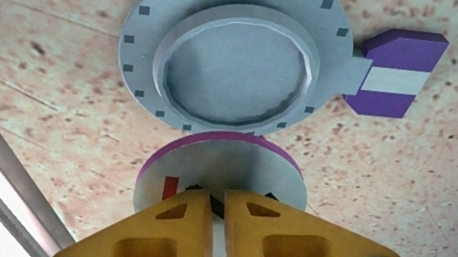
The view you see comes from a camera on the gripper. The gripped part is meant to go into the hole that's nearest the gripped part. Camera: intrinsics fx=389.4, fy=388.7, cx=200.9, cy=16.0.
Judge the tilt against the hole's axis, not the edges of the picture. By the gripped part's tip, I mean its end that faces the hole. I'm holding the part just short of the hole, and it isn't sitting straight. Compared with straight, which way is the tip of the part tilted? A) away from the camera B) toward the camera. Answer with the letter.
A
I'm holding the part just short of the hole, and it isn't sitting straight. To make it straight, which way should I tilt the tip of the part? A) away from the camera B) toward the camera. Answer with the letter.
B
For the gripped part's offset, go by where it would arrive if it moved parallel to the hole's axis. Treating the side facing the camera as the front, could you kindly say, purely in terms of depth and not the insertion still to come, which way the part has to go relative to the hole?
Toward the front
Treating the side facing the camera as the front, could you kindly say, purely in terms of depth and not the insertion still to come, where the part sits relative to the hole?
Behind it
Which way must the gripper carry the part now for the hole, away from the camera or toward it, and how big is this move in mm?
Toward the camera, 6.1 mm.
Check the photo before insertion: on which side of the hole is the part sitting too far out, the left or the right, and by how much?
The left, 6.5 mm
